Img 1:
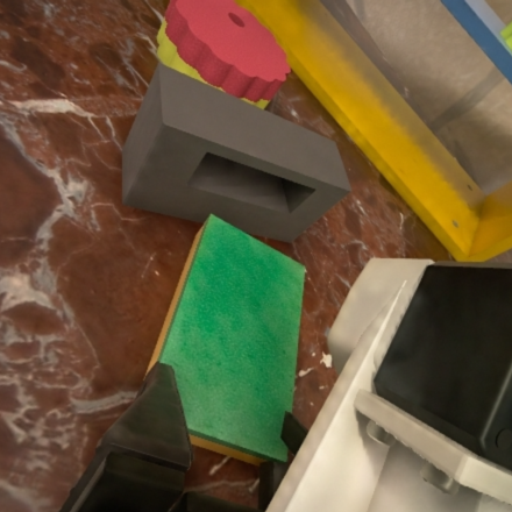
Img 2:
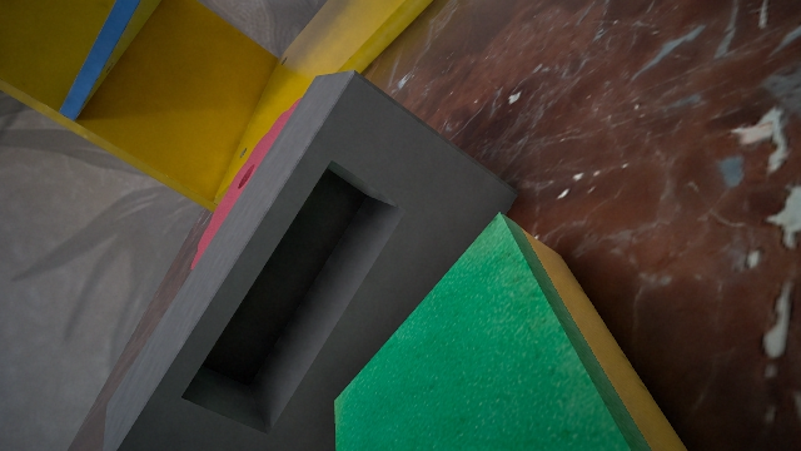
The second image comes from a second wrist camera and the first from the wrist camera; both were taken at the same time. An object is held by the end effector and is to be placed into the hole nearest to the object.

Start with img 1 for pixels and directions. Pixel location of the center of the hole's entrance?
[254, 187]
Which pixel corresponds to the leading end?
[251, 250]
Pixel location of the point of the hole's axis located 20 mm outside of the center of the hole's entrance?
[259, 216]
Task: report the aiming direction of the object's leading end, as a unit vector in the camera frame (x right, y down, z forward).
[0.16, -0.77, 0.62]
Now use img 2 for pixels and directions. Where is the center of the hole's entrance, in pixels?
[298, 300]
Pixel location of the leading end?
[443, 329]
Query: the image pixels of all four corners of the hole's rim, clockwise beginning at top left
[330, 159], [407, 209], [267, 435], [180, 397]
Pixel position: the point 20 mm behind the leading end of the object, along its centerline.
[458, 380]
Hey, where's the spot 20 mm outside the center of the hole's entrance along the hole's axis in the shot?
[317, 322]
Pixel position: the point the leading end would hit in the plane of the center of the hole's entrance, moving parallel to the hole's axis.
[412, 306]
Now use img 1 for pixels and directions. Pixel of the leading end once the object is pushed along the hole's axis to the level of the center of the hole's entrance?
[246, 222]
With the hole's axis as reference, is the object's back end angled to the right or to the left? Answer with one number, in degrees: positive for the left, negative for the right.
16.0
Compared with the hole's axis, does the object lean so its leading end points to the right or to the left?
right
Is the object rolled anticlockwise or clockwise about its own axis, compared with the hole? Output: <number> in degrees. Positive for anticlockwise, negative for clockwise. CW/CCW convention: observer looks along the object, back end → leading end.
1.1
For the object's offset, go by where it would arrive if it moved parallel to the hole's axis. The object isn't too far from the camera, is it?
Yes, it is.
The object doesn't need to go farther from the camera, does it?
No, it doesn't.
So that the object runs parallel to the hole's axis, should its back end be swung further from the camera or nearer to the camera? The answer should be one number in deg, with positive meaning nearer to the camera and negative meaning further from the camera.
-15.2
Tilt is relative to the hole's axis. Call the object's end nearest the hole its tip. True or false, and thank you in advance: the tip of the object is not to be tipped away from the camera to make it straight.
True
